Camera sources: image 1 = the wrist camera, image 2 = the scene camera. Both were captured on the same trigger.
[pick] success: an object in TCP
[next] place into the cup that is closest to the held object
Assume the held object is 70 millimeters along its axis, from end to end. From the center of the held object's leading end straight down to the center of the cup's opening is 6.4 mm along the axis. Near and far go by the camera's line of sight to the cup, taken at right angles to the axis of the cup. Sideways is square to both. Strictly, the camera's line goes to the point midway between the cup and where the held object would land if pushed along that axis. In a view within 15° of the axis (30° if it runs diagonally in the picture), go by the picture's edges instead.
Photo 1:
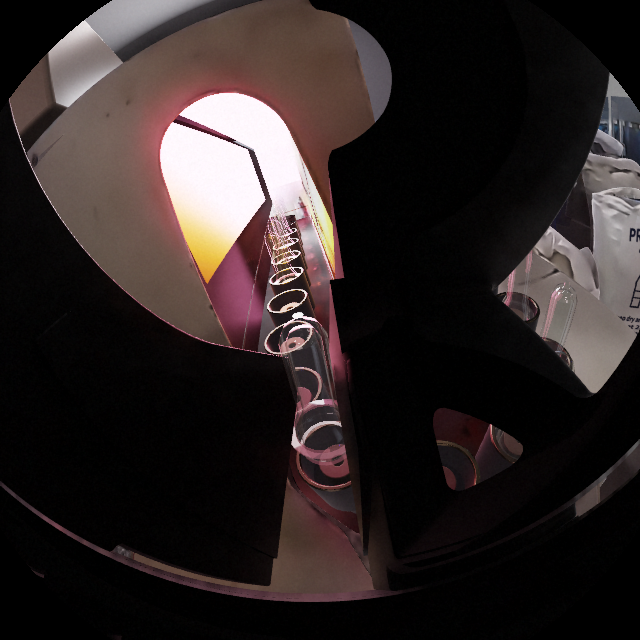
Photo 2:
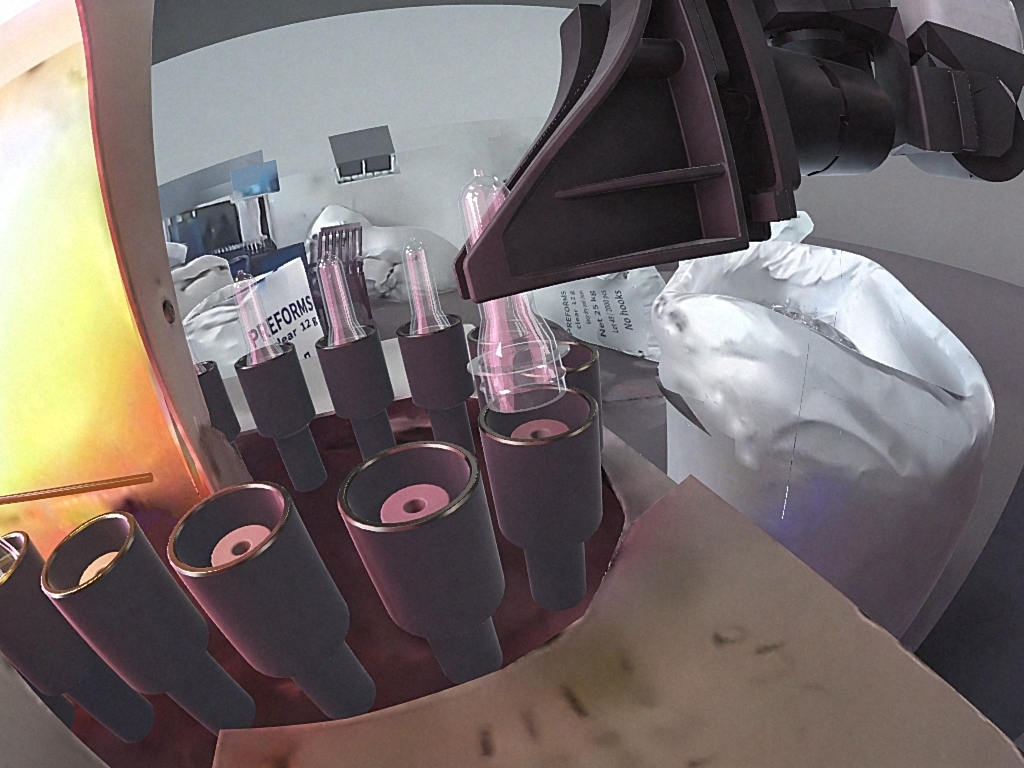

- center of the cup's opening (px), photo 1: (333, 453)
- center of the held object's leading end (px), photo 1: (327, 442)
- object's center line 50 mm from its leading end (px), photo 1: (308, 365)
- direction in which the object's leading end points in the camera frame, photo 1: [0.14, 0.83, 0.53]
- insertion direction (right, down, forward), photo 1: [0.27, 0.79, 0.55]
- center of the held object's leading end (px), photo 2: (526, 396)
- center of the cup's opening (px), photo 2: (537, 409)
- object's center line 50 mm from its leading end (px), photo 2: (492, 235)
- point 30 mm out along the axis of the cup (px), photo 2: (525, 320)
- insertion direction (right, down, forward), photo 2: [0.14, 0.90, 0.41]
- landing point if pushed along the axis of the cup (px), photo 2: (528, 414)
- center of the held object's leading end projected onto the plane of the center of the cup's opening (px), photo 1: (330, 447)
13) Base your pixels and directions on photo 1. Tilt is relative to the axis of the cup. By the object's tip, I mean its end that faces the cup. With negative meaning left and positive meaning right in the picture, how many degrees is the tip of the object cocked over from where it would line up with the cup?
-8°
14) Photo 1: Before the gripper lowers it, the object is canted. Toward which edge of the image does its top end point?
Right
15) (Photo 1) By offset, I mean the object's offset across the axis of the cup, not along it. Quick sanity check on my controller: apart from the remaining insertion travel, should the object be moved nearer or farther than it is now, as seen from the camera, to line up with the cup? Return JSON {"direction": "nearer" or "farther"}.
{"direction": "nearer"}
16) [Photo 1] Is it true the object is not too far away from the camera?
No
